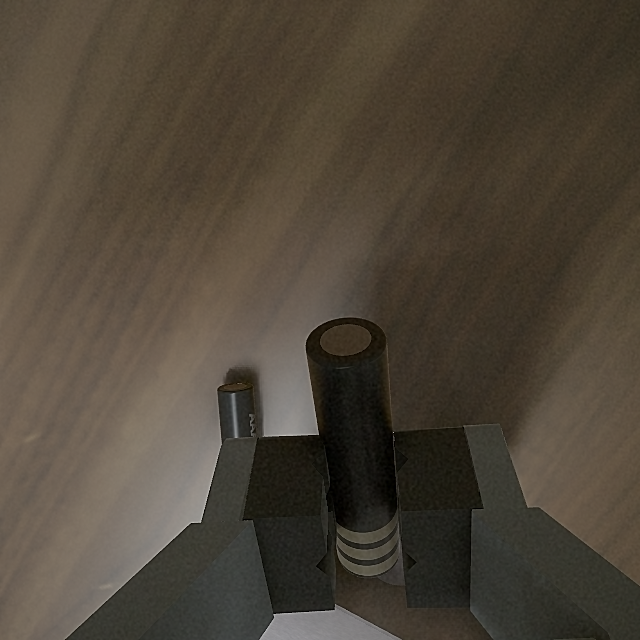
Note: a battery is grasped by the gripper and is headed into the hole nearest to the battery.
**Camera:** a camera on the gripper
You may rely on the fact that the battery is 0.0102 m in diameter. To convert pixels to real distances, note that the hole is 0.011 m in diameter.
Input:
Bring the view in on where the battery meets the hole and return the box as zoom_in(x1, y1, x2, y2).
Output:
zoom_in(270, 380, 530, 640)
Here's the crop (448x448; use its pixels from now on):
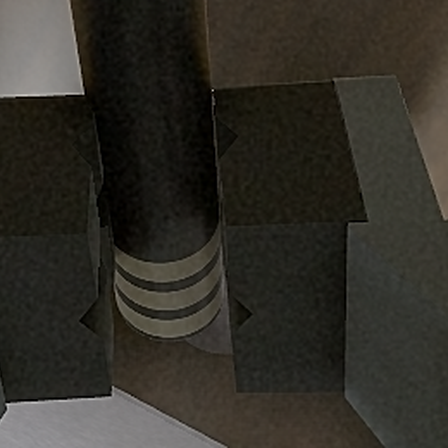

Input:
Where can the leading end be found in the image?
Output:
(170, 301)

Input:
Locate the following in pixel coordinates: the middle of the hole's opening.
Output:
(222, 302)

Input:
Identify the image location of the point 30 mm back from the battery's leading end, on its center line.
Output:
(146, 74)

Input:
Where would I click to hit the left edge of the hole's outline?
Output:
(166, 304)

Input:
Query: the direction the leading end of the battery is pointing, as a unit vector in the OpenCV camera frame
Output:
[0.11, 0.81, 0.57]

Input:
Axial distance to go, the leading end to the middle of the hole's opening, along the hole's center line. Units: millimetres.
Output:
3 mm

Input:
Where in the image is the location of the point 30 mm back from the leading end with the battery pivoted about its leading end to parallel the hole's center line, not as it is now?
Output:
(153, 73)

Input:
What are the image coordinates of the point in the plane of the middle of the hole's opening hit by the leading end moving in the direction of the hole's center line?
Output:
(172, 323)

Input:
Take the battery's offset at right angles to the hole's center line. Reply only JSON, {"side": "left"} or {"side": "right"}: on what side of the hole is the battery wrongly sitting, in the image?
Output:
{"side": "left"}

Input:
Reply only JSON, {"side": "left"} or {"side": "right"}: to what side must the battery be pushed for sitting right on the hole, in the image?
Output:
{"side": "right"}

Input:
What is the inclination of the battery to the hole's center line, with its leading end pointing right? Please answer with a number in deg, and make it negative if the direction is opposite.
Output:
1

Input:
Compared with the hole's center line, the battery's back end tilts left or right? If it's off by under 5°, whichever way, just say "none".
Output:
none

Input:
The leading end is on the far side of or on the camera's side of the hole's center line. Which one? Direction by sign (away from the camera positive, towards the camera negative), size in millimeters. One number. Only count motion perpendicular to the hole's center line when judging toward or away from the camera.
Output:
-2

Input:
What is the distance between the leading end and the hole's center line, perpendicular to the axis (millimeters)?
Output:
5 mm
